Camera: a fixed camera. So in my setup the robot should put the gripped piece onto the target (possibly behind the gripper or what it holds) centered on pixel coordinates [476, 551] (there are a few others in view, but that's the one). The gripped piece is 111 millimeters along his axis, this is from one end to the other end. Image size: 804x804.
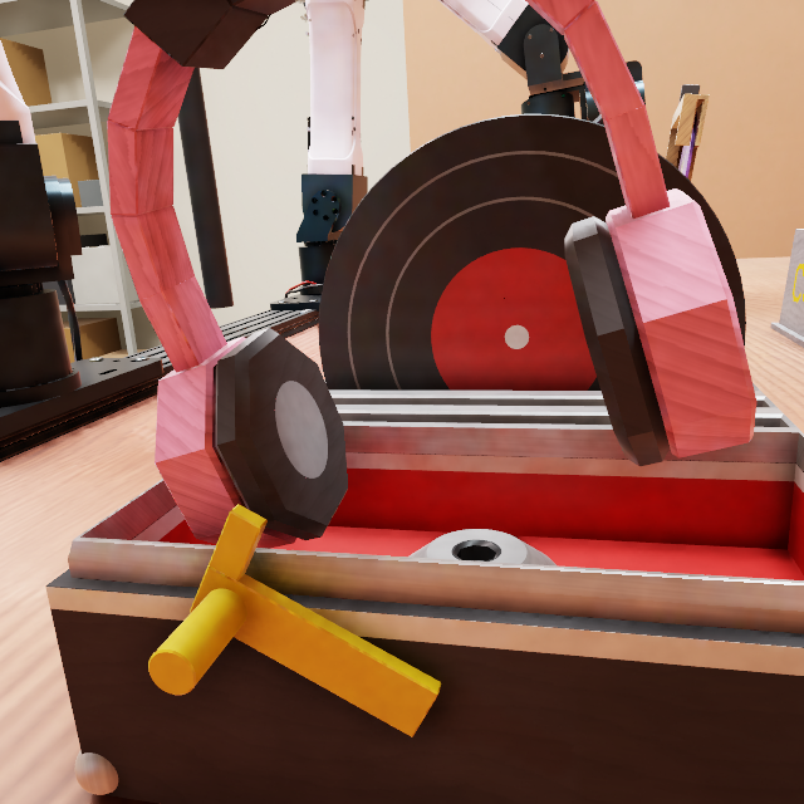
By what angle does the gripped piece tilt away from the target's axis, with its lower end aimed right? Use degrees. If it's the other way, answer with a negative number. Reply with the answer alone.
17.3

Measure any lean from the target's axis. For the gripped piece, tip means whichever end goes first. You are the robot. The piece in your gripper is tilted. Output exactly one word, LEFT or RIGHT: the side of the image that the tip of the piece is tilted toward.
RIGHT

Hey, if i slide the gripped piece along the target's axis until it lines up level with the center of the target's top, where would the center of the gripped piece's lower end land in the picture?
[475, 551]

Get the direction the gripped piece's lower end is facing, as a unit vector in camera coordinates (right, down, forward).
[0.36, 0.88, 0.31]

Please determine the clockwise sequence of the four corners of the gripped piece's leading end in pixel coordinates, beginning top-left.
[277, 508], [731, 397], [757, 445], [242, 557]

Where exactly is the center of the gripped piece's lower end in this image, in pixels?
[473, 482]

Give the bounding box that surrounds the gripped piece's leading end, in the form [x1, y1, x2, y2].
[242, 397, 757, 557]

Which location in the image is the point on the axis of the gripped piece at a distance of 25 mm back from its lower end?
[433, 377]

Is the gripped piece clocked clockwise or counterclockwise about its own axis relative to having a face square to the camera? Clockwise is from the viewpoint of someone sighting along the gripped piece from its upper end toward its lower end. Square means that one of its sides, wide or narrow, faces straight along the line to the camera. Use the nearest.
Clockwise

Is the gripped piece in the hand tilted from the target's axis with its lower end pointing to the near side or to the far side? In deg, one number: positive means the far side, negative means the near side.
5.3

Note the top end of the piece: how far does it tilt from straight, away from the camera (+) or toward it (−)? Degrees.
-5.3°

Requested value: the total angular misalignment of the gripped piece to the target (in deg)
18.0°
